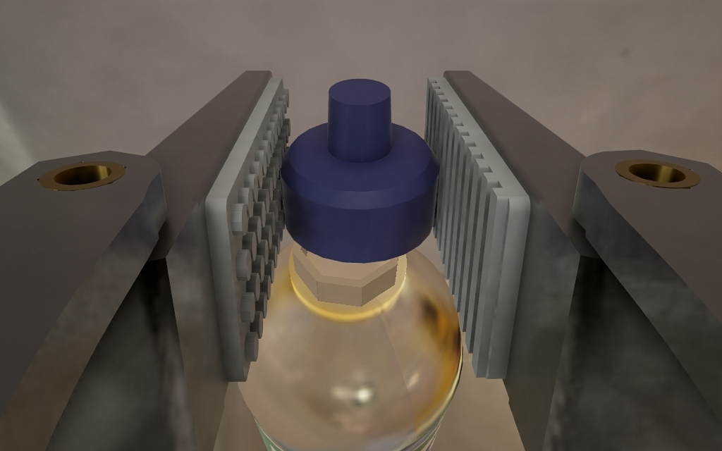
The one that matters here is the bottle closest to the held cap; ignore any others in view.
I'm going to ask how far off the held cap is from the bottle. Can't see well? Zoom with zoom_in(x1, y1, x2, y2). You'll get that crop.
zoom_in(200, 80, 470, 350)
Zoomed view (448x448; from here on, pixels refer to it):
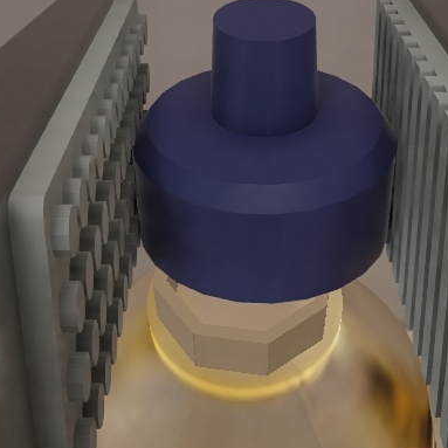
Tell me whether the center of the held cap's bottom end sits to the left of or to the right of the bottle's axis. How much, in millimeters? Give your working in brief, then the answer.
Leading end at [263, 221], bottle at [245, 264]
Gap along the axis ≈ 7.3 mm
Pushed straight on, it lands at [263, 263]
Its miss has a component of 17.8 px to the right
Scale that way ≈ 9.36 px/mm
Offset = 17.8 / 9.36 = 1.9 mm
Answer: Right, 1.9 mm
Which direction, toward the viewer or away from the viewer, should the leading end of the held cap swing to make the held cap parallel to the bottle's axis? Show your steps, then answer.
Leading end at [263, 221]
20 mm back along its center line: [264, 39]
If it were straight, that would be at [266, 77]
The difference has a component of 44.8 px away from the viewer
At about 8.07 px/mm, that's 44.8 / 8.07 = 5.6 mm
Its top leans asin(5.6 / 20) = 16° that way, so its leading end points toward the viewer
Answer: Away
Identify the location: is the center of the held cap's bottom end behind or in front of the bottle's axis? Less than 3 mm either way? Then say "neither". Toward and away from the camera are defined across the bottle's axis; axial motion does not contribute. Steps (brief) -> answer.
Leading end at [263, 221], bottle at [245, 264]
Gap along the axis ≈ 7.3 mm
Pushed straight on, it lands at [263, 263]
Its miss has a component of 1.6 px away from the viewer
Scale that way ≈ 7.68 px/mm
Offset = 1.6 / 7.68 = 0.2 mm
Answer: neither
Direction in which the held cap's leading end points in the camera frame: [0.00, 0.79, 0.61]
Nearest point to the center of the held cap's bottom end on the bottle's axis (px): [245, 223]
